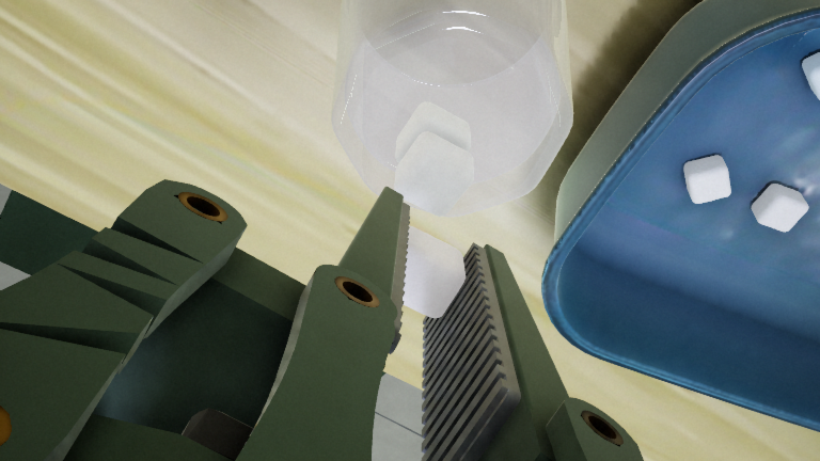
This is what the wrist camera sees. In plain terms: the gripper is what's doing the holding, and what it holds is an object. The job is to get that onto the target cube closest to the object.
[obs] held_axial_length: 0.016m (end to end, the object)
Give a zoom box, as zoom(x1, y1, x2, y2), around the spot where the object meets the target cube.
zoom(280, 100, 550, 370)
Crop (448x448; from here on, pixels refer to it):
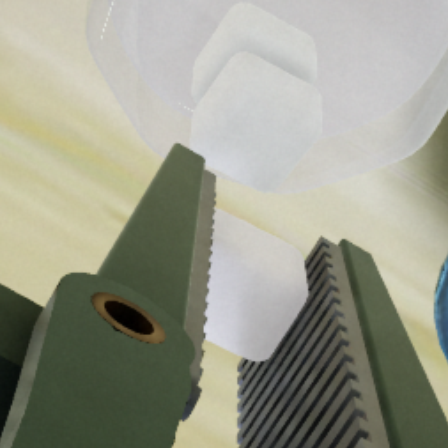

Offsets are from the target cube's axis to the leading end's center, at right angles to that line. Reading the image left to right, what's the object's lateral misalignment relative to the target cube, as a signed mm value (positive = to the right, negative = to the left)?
-1.9 mm

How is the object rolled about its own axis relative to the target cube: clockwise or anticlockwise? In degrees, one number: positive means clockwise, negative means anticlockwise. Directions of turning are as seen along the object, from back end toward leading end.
-5

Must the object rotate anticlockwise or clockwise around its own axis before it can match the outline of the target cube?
clockwise

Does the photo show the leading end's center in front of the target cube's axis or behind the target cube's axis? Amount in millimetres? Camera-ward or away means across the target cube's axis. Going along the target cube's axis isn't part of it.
0.2 mm in front

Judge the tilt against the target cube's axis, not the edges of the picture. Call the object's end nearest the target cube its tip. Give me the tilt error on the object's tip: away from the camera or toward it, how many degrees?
Away from the camera, 23°

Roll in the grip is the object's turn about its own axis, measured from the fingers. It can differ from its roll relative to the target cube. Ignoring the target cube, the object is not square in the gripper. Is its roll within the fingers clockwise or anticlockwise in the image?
Anticlockwise

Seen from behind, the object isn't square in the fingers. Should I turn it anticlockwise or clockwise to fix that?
clockwise
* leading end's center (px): (235, 262)
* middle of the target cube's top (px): (254, 147)
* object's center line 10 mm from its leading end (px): (234, 287)
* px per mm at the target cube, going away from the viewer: 5.3
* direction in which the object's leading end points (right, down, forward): [0.03, -0.29, 0.96]
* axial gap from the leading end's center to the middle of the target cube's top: 26.1 mm
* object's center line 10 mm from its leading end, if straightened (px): (232, 314)
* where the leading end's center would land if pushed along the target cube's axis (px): (242, 146)
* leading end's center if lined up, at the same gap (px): (250, 264)
